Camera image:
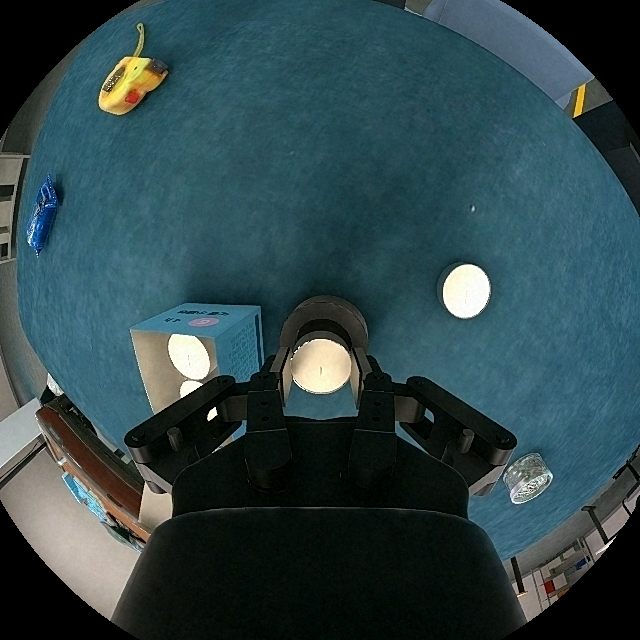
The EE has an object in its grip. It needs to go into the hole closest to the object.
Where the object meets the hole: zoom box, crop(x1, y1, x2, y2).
crop(270, 300, 380, 410)
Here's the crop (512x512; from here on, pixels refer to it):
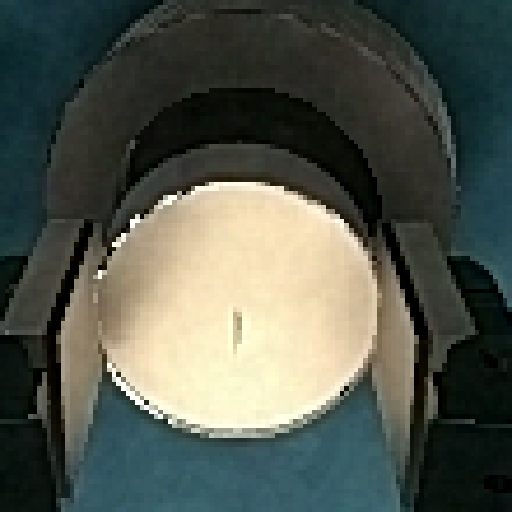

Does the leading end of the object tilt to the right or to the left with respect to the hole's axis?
Left

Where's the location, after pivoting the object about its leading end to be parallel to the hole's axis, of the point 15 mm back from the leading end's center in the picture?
(221, 317)

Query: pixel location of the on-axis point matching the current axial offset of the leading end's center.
(237, 240)

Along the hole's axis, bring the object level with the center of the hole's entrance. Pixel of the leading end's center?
(245, 242)

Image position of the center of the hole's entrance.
(245, 216)

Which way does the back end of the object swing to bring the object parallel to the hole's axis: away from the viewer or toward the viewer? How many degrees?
Away, 3°

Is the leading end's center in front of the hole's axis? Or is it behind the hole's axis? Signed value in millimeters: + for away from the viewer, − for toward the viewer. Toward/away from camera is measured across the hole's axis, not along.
4

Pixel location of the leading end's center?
(237, 267)

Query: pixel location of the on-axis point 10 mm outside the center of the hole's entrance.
(236, 244)

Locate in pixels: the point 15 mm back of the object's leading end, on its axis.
(238, 317)

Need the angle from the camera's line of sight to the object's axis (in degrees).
26°
